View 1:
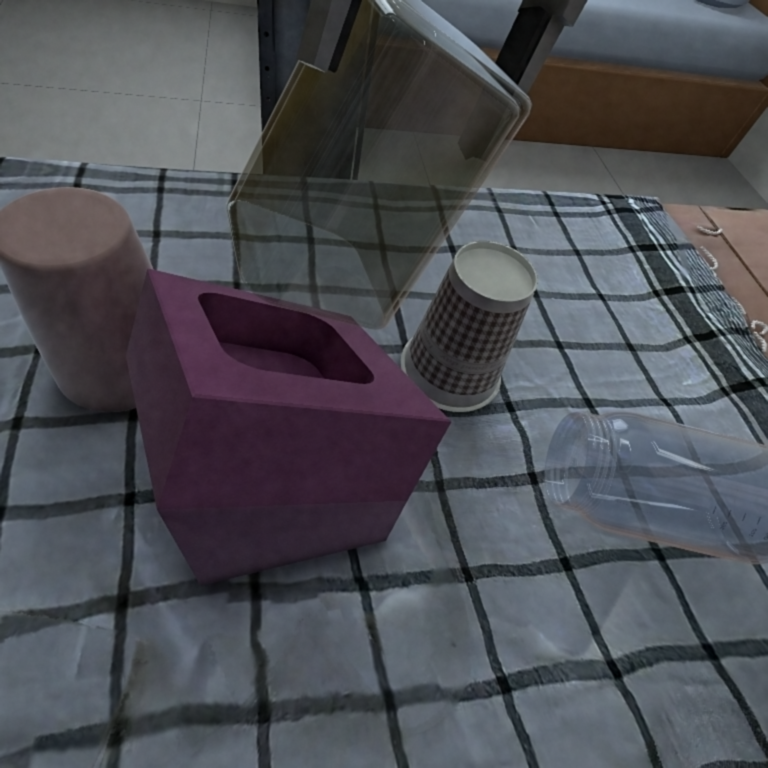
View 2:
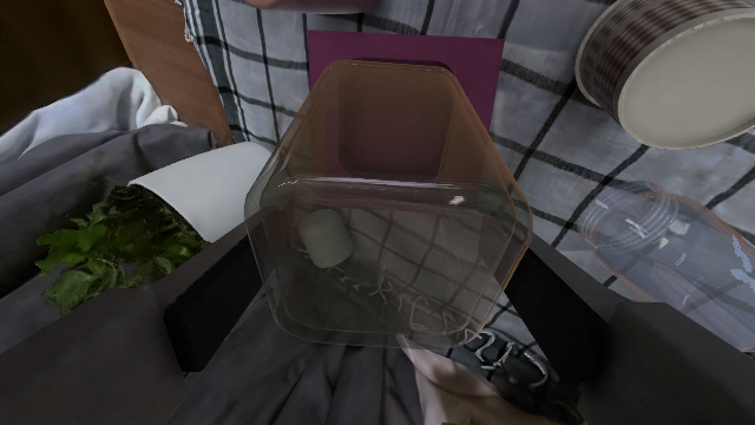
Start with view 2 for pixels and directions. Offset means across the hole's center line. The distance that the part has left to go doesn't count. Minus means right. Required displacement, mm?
-5.7 mm

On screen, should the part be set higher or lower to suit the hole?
higher

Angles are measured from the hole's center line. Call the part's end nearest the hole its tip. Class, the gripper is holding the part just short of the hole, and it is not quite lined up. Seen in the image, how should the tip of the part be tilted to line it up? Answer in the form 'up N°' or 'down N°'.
down 18.7°
